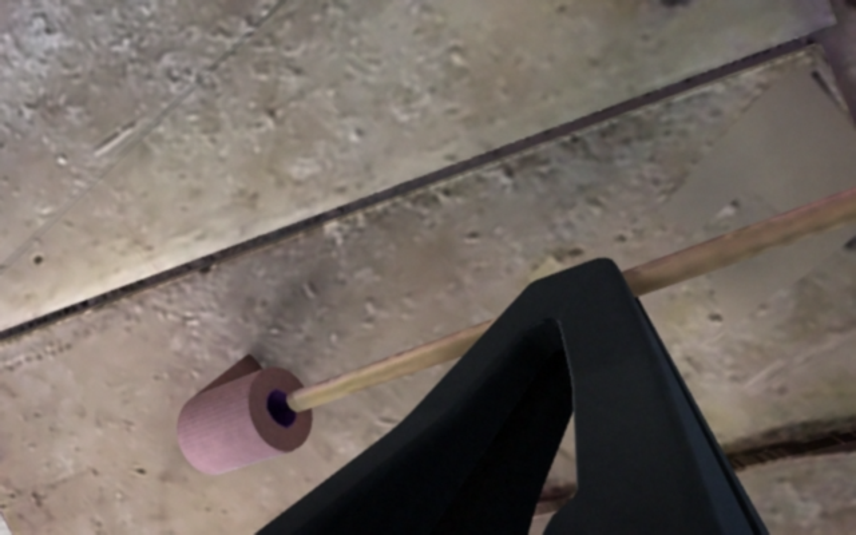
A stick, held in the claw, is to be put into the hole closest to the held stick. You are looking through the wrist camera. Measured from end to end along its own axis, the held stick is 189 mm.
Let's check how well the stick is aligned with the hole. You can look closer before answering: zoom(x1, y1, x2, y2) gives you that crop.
zoom(210, 310, 420, 520)
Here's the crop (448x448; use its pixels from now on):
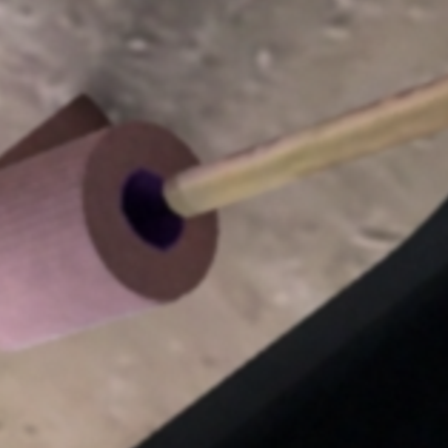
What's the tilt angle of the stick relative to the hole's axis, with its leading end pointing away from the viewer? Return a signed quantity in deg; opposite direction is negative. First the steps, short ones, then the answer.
If it were straight, the stick would be seen about 46° from end-on
It's seen about 46° from end-on
Its tail end leans 46 - 46 = 0°
So: 0
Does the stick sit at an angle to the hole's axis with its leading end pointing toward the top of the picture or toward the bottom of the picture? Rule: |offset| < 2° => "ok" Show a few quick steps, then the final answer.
Leading end at (179, 196)
20 mm back along its center line: (346, 137)
If it were straight, that would be at (346, 137)
The difference has a component of 0.1 px toward the top of the picture
At about 12.03 px/mm, that's 0.1 / 12.03 = 0.0 mm
Its tail end leans asin(0.0 / 20) = 0° that way
So: ok
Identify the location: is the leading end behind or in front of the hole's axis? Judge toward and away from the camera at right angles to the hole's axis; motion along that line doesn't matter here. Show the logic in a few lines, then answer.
Leading end at (179, 196), hole at (152, 209)
Gap along the axis ≈ 1.1 mm
Pushed straight in, it lands at (171, 199)
Its miss has a component of 20.6 px away from the viewer
Scale that way ≈ 8.02 px/mm
Offset = 20.6 / 8.02 = 2.6 mm
So: Behind
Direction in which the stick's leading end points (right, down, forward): [-0.78, 0.33, 0.53]
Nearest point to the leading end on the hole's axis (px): (161, 206)
